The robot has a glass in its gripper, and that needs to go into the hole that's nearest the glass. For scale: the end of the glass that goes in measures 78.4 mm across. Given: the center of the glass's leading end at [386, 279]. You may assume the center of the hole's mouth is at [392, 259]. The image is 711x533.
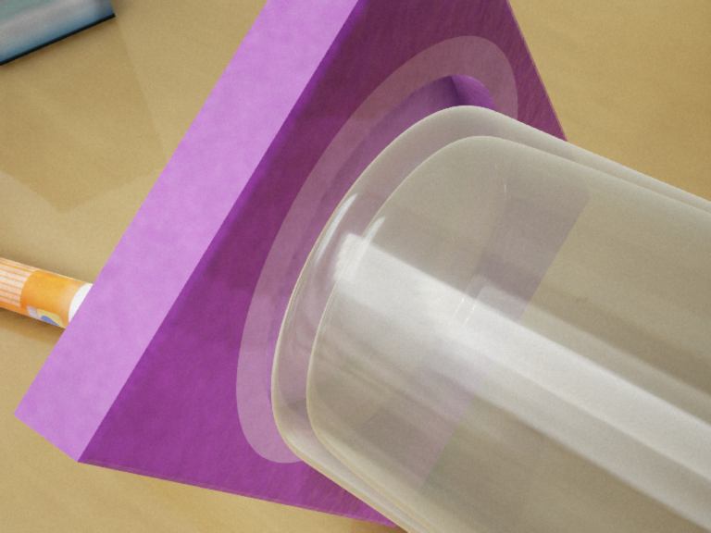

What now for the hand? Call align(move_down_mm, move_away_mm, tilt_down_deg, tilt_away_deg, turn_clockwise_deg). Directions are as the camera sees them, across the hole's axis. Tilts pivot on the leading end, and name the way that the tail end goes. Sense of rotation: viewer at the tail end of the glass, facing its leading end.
align(-4.2, 11.4, 0, 0, 0)
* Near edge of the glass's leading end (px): [308, 239]
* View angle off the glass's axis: 66.3°
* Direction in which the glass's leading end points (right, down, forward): [-0.79, -0.43, 0.43]
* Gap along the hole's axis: 6 mm
